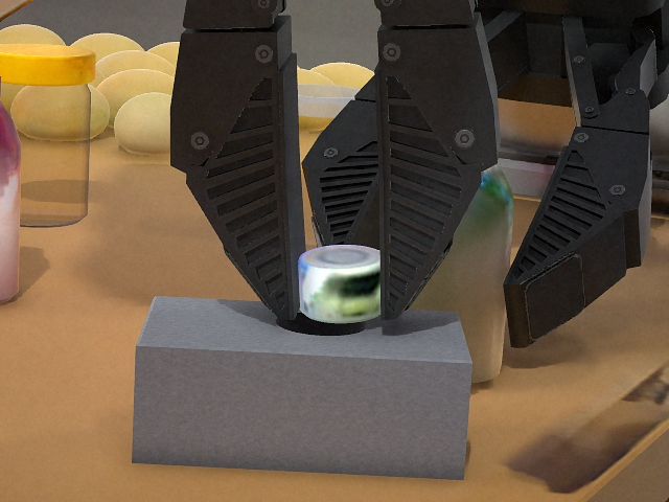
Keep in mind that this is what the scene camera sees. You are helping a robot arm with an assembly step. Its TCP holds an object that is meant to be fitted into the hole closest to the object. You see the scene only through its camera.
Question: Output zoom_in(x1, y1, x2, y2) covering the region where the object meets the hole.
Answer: zoom_in(220, 190, 430, 400)
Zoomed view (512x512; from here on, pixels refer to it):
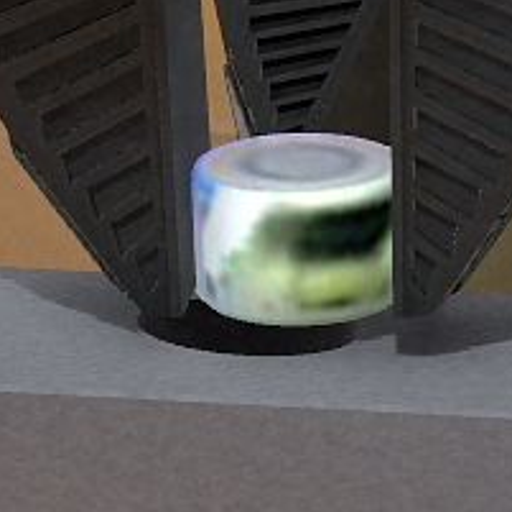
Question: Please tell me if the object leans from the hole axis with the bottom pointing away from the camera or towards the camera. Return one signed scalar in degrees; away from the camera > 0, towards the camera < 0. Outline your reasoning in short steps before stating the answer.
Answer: If it were straight, the object would be seen about 76° from end-on
It's seen about 71° from end-on
Its top leans 76 - 71 = 5° towards the camera, so its bottom points away from the camera
Answer: 5
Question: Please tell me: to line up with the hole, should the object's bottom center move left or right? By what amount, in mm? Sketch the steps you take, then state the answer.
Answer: Bottom at [301, 294], hole at [247, 326]
Gap along the axis ≈ 2.9 mm
Pushed straight in, it lands at [300, 320]
Its miss has a component of 52.1 px right
Scale that way ≈ 9.28 px/mm
Offset = 52.1 / 9.28 = 5.6 mm
Answer: 5.6 mm left
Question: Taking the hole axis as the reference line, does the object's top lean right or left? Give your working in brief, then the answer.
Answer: Bottom at [301, 294]
10 mm back along its center line: [299, 205]
If it were straight, that would be at [307, 203]
The difference has a component of 7.3 px left
At about 9.31 px/mm, that's 7.3 / 9.31 = 0.8 mm
Its top leans asin(0.8 / 10) = 5° that way, so its bottom points right
Answer: Left
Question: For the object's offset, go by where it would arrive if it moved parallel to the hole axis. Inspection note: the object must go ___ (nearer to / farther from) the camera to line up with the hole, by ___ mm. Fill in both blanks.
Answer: Nearer to, 3.6 mm
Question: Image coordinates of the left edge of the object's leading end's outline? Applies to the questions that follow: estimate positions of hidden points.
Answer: [194, 296]
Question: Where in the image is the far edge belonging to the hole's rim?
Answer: [250, 298]
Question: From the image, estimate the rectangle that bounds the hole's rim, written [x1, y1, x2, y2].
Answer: [136, 297, 358, 356]
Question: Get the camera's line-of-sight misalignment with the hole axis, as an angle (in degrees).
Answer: 75
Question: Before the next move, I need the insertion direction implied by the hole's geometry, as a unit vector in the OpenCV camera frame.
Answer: [-0.06, 0.97, 0.22]
